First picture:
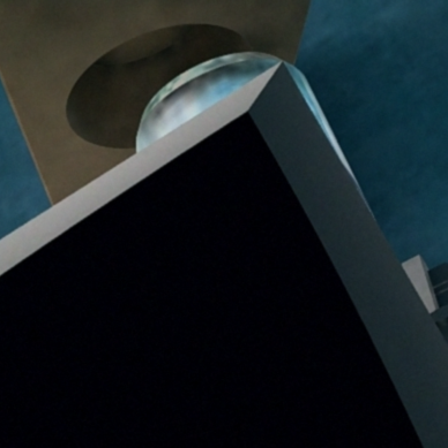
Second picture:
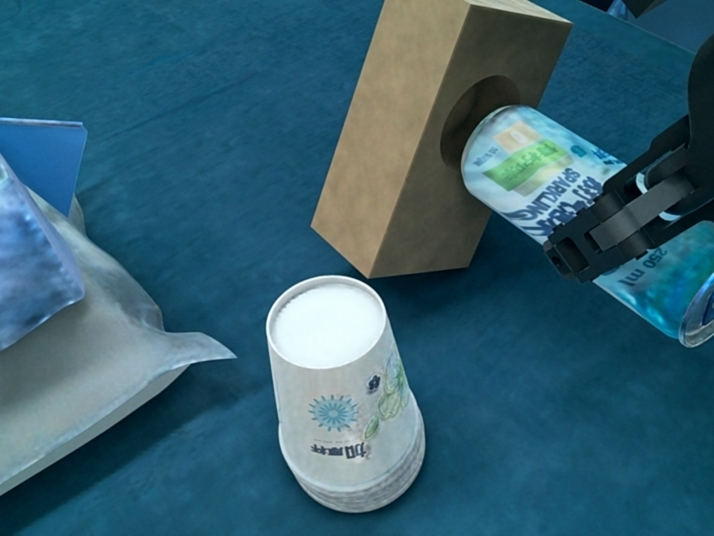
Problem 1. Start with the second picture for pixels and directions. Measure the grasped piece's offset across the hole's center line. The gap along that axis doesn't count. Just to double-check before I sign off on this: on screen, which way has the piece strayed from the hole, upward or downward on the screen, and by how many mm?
Downward, 6 mm
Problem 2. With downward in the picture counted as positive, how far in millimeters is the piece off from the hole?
+6 mm
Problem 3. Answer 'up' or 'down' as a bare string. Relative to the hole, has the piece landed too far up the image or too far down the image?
down
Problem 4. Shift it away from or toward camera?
Toward
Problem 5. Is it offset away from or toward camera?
Away
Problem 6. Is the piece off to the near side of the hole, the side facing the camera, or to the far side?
far
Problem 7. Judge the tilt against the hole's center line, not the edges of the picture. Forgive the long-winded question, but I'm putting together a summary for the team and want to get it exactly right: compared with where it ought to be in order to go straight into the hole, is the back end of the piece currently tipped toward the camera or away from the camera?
Away
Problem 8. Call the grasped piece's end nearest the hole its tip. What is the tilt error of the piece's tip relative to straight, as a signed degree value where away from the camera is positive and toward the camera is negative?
-2°
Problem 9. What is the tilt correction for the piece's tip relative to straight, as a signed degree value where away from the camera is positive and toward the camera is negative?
+2°
